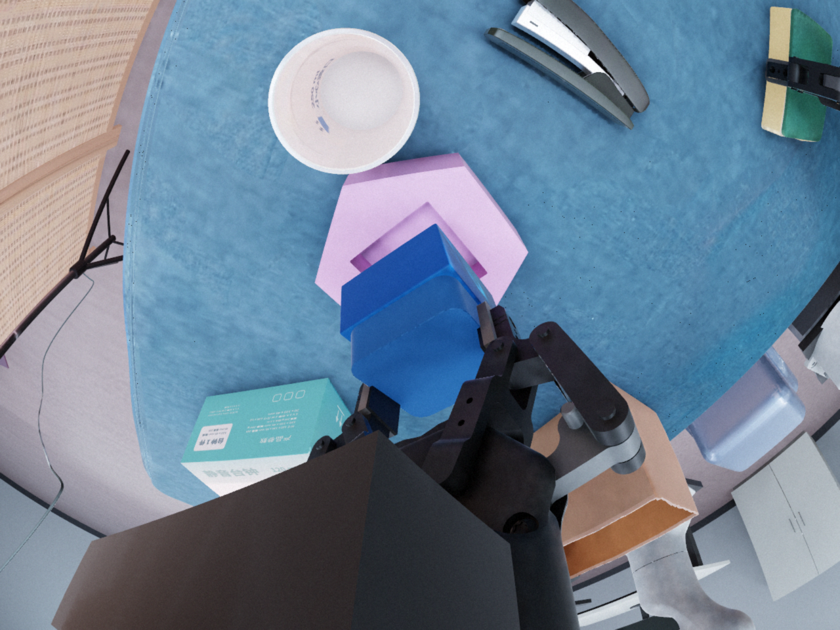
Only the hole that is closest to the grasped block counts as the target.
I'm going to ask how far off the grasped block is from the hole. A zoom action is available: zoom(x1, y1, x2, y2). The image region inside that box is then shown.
zoom(270, 10, 650, 390)
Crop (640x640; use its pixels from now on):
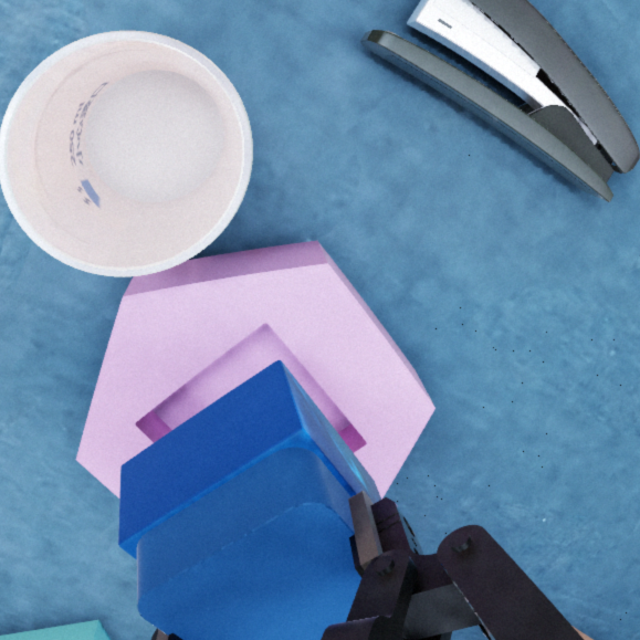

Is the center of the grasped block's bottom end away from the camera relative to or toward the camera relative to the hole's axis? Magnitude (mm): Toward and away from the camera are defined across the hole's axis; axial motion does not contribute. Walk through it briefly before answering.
Leading end at (252, 474), hole at (252, 433)
Gap along the axis ≈ 49.8 mm
Pushed straight in, it lands at (250, 407)
Its miss has a component of 25.5 px toward the camera
Scale that way ≈ 2.1 px/mm
Offset = 25.5 / 2.1 = 12.1 mm
=> Toward, 12.1 mm

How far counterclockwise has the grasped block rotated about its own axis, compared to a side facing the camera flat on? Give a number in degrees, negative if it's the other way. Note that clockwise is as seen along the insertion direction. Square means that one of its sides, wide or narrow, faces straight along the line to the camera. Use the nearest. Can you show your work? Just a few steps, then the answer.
Across its leading end, its midline runs from (179, 519) to (332, 425)
Square to the camera, that would run from (161, 493) to (344, 455)
So it's rolled about 26° counterclockwise
=> 26

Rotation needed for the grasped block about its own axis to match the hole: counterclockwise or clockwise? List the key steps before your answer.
Across its leading end, its midline runs from (179, 519) to (332, 425)
Matched to the hole, that would run from (183, 522) to (328, 421)
So it's rolled about 4° clockwise
=> Counterclockwise

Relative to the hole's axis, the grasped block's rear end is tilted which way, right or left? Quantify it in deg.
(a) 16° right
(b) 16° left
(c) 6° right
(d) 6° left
c

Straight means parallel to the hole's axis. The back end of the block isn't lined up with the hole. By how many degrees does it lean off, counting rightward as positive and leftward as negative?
+6°

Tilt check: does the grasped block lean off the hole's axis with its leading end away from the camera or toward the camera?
Toward

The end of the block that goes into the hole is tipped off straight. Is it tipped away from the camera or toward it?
toward

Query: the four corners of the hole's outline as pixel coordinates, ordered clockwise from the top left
(134, 424), (265, 321), (367, 443), (241, 526)

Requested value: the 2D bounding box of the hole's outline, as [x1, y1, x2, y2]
[134, 321, 367, 526]

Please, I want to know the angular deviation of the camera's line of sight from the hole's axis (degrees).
30°

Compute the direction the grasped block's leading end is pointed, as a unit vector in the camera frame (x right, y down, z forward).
[-0.13, -0.67, 0.73]

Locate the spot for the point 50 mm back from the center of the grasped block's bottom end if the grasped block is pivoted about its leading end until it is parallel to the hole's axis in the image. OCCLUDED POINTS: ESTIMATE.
(255, 570)

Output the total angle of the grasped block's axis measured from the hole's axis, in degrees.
9°
